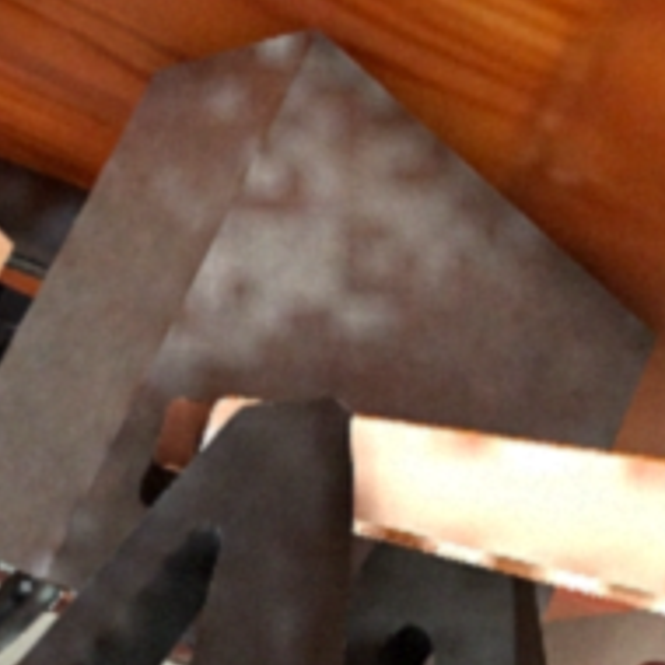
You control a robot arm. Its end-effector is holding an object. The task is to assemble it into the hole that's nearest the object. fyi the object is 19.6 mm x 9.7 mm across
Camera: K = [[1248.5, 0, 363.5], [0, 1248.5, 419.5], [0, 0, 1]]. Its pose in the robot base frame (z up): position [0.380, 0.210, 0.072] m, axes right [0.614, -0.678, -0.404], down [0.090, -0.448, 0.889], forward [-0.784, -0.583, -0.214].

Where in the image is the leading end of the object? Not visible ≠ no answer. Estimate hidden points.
[223, 450]
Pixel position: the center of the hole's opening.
[236, 488]
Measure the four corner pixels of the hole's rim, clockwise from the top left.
[185, 391], [329, 478], [283, 579], [132, 499]
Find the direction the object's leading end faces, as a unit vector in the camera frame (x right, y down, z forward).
[-0.63, -0.09, 0.77]
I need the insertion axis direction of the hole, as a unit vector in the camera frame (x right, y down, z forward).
[-0.61, -0.09, 0.78]
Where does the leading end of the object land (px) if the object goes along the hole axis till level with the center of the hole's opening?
[205, 446]
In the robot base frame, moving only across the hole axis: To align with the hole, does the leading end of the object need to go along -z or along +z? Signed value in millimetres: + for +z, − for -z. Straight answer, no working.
2.5
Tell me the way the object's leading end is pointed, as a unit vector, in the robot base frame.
[-1.00, 0.02, 0.01]
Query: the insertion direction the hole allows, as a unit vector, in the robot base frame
[-1.00, 0.00, 0.00]
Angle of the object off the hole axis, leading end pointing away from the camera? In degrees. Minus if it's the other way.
-1
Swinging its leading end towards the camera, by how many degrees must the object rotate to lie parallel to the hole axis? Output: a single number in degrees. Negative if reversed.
-1
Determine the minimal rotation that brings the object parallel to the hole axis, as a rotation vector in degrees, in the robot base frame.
[0, 0, 1]
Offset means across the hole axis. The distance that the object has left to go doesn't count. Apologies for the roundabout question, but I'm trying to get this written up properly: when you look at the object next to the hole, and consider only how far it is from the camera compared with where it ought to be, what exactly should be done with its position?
Move it farther from the camera
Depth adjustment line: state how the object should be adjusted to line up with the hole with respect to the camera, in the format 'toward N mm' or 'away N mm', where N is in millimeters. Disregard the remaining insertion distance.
away 5.5 mm
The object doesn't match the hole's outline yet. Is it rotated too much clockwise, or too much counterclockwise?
It's rotated too much counterclockwise.
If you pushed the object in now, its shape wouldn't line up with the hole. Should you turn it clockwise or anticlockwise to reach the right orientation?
Turn it clockwise.
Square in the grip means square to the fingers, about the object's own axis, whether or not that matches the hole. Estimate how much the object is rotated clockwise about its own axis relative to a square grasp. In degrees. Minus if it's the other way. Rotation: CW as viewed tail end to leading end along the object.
-11
